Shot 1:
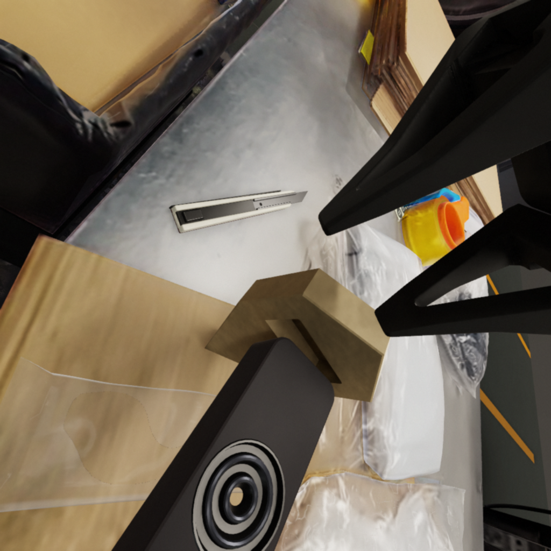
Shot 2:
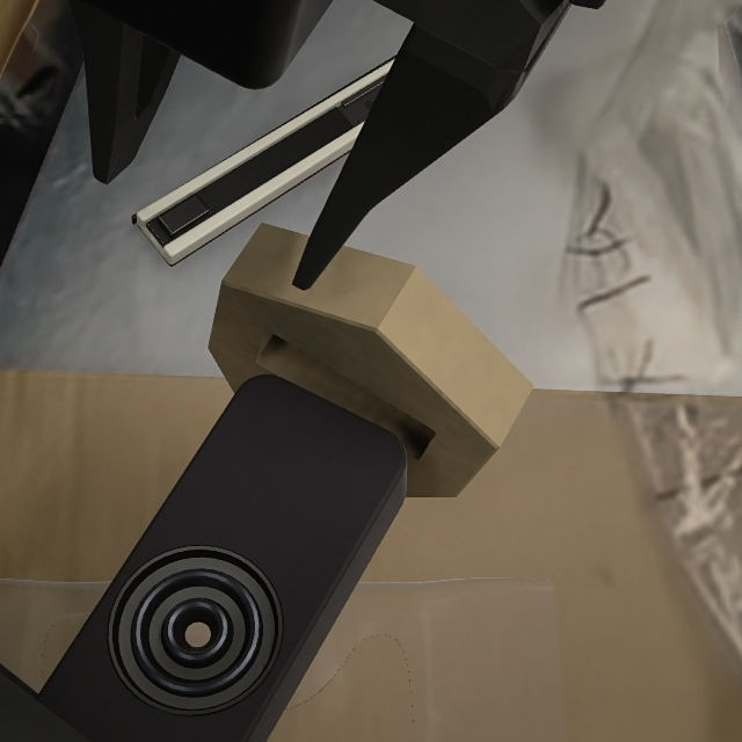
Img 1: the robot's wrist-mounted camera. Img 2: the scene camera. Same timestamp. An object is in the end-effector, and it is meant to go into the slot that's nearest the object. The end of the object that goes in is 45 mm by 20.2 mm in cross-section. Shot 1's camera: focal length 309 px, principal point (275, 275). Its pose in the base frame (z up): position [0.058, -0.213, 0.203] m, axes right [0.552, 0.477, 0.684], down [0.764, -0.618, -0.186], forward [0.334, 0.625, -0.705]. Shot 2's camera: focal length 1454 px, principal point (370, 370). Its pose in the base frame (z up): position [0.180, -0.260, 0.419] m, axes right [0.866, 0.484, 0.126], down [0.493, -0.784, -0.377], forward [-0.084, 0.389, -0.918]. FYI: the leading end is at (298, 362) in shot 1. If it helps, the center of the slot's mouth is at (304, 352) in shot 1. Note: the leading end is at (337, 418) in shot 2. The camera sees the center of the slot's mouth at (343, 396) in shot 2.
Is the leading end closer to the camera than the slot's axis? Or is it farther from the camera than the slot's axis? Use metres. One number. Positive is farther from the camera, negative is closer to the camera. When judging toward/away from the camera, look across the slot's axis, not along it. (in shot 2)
0.002
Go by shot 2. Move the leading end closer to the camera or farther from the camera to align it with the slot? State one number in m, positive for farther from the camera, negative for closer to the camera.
-0.002
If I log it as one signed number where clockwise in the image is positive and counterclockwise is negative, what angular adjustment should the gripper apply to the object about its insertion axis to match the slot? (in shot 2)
12°
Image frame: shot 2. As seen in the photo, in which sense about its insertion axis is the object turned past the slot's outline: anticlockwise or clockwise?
anticlockwise
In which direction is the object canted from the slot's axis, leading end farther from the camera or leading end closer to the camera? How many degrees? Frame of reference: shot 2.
1° farther
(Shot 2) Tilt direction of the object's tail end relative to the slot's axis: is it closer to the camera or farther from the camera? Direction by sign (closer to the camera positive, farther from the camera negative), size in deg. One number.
1
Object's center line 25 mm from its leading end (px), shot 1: (275, 405)
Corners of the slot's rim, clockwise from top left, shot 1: (265, 320), (299, 318), (343, 384), (308, 380)
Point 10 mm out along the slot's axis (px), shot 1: (295, 368)
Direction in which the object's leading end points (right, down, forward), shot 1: [0.46, -0.62, 0.64]
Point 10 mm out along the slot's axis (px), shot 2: (323, 429)
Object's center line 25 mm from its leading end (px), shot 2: (284, 503)
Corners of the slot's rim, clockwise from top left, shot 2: (265, 328), (438, 432), (418, 460), (255, 362)
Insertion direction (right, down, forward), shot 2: [0.48, -0.78, 0.39]
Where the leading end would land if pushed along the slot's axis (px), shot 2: (347, 402)
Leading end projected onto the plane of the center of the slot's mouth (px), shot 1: (302, 354)
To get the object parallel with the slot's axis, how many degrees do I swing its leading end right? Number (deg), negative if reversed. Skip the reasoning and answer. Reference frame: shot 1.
1
